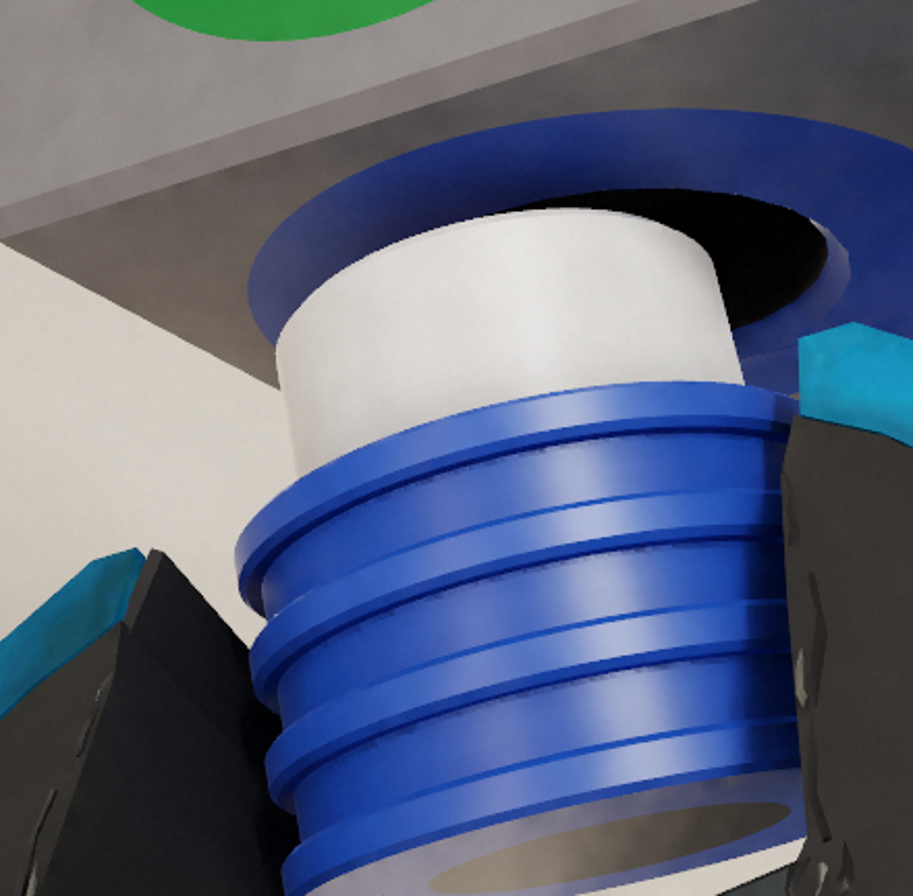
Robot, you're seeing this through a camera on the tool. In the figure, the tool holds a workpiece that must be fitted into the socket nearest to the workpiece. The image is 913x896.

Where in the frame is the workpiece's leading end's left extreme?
(276, 357)
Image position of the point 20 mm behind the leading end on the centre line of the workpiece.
(550, 574)
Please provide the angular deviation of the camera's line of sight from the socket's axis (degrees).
66
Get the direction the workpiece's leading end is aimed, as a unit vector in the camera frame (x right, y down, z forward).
[-0.20, -0.92, 0.35]
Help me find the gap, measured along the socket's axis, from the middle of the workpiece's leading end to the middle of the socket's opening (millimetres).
5.9
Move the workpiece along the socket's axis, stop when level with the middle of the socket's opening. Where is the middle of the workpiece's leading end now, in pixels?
(491, 239)
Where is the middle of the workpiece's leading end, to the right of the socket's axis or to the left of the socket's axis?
Left
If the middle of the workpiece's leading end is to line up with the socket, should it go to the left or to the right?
Right
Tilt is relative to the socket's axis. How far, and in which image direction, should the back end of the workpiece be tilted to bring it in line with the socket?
8° to the left
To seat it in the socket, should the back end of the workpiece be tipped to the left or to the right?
left
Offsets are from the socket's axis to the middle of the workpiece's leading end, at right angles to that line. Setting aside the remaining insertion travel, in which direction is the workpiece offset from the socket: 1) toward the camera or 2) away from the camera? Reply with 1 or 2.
1
